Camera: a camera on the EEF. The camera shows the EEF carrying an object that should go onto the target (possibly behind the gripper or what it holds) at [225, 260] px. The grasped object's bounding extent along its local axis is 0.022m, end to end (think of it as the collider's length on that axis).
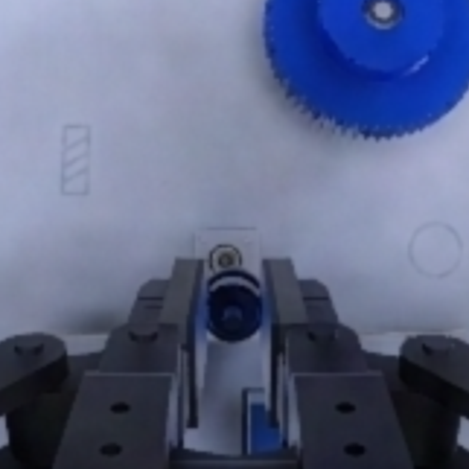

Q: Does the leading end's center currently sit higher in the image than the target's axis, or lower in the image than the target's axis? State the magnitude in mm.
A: Lower, 8.5 mm
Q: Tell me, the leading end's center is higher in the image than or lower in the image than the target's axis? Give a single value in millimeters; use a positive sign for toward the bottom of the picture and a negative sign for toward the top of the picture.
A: +8.5
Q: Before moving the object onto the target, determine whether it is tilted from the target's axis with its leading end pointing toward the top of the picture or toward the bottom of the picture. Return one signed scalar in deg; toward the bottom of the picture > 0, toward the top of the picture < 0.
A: -13
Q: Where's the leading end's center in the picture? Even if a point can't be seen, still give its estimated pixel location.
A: [233, 295]
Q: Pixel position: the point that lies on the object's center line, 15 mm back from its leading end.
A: [232, 313]
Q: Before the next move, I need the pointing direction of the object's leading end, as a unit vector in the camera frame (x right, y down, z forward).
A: [0.00, -0.08, 1.00]
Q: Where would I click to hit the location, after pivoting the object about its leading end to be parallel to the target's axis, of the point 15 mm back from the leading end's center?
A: [232, 297]
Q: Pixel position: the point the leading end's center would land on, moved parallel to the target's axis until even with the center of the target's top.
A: [233, 295]
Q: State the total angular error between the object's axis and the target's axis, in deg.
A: 13°
